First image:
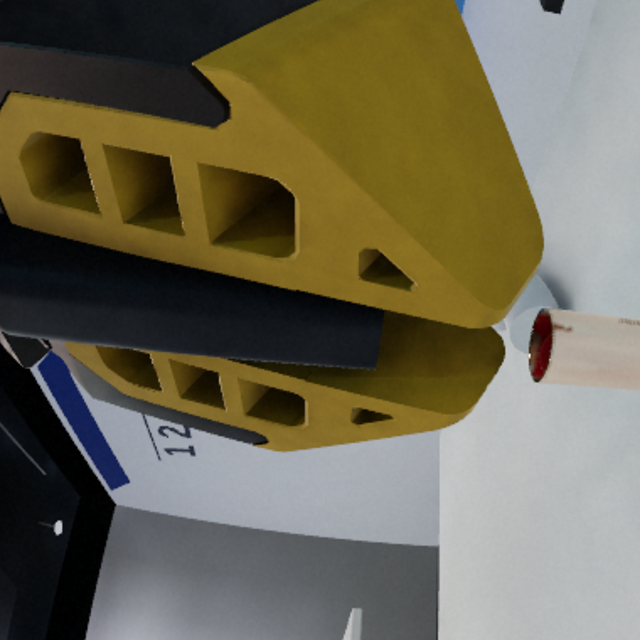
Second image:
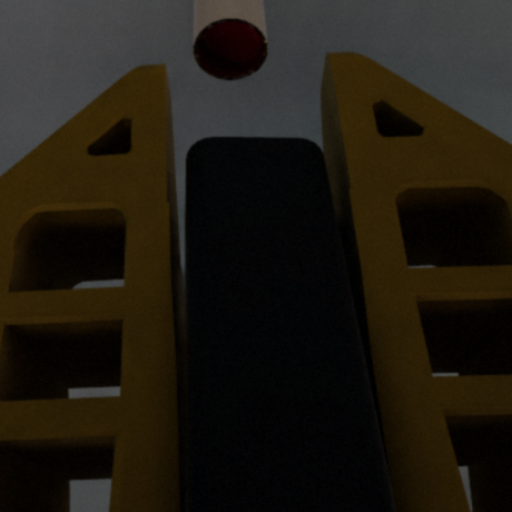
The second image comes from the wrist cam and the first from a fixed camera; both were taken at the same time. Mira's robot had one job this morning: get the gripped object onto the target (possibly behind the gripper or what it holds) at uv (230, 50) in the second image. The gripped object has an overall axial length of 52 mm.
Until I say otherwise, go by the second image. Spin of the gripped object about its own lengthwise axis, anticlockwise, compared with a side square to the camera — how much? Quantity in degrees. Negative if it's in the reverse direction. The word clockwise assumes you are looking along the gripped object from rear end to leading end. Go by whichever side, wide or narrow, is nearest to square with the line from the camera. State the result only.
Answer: -7

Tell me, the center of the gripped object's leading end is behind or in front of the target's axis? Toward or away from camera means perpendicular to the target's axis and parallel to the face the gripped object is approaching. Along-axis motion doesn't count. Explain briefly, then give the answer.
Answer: The second image: leading end at (253, 192), target at (230, 50)
The first image: leading end at (380, 297), target at (539, 345)
Let g be the gap along the axis, d the offset away from the second image's camera, and s the offset to the right in the second image
s ≈ 1.7 mm
In the second image it looks 15.7 mm out along the axis: 0.55 g + 0.84 d - 0.01 s = 15.7
In the first image it looks 20.1 mm out along the axis: 0.95 g + 0.19 d + 0.24 s = 20.1
Solving: g = 19.5 mm, d = 5.9 mm
Answer: Behind

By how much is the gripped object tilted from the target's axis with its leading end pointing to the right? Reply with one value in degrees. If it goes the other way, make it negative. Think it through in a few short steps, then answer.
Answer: Leading end at (253, 192)
30 mm back along its center line: (274, 419)
If it were straight, that would be at (268, 429)
The difference has a component of 7.1 px to the right
At about 11.99 px/mm, that's 7.1 / 11.99 = 0.6 mm
Its rear end leans asin(0.6 / 30) = 1° that way, so its leading end points to the left
Answer: -1

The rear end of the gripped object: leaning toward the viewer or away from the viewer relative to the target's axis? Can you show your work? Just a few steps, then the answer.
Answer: If it were straight, the gripped object would be seen about 41° from end-on
It's seen about 39° from end-on
Its rear end leans 41 - 39 = 2° toward the viewer, so its leading end points away from the viewer
Answer: Toward

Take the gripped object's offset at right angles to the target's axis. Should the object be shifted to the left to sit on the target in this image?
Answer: Yes

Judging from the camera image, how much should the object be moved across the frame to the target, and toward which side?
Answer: 1.7 mm toward the left

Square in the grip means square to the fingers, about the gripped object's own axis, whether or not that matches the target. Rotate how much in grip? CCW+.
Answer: +4°

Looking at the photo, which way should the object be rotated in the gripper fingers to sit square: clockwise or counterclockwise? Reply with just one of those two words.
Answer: counterclockwise
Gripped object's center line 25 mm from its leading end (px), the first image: (184, 282)
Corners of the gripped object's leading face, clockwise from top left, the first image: (387, 213), (384, 313), (374, 378), (377, 285)
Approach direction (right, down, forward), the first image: [0.99, 0.12, 0.09]
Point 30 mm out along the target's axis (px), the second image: (237, 217)
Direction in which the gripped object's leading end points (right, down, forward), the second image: [0.02, -0.49, 0.87]
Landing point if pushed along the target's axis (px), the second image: (246, 89)
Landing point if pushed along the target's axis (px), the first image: (530, 315)

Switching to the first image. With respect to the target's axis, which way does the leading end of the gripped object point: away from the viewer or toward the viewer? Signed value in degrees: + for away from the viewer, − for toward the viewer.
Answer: 1
